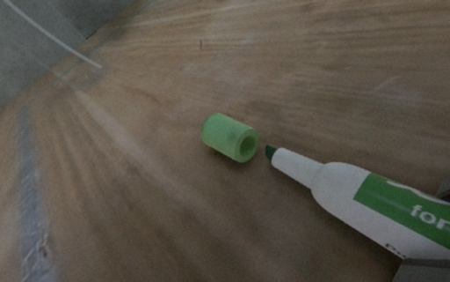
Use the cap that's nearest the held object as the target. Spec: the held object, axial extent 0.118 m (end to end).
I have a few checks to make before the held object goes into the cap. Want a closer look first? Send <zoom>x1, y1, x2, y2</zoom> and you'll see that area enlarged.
<zoom>200, 60, 360, 220</zoom>
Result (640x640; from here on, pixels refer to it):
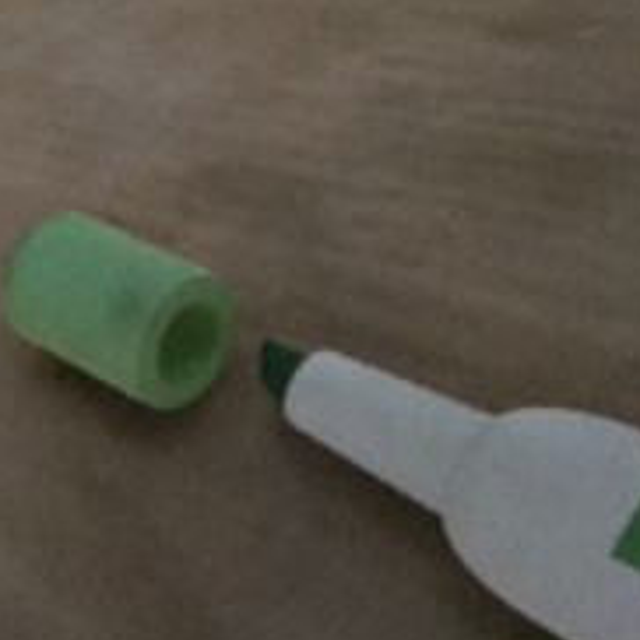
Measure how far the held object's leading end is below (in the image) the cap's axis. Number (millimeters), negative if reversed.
-2
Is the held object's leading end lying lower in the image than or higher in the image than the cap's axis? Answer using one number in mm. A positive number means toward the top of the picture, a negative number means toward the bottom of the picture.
2
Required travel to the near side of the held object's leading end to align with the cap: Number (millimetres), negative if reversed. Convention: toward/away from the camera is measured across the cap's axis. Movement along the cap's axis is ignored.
2
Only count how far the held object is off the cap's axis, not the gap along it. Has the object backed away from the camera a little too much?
Yes
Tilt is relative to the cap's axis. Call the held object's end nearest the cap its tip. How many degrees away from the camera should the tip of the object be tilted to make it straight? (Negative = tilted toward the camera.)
-2°
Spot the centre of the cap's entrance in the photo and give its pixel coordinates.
[189, 343]
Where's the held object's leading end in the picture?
[259, 351]
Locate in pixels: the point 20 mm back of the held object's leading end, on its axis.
[441, 441]
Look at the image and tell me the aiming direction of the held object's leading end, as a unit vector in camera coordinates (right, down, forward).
[-0.63, -0.36, 0.69]
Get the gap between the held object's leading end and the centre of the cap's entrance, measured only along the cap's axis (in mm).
7
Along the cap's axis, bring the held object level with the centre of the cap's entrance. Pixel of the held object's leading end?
[211, 328]
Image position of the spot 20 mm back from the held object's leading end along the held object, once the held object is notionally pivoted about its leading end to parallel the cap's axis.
[445, 439]
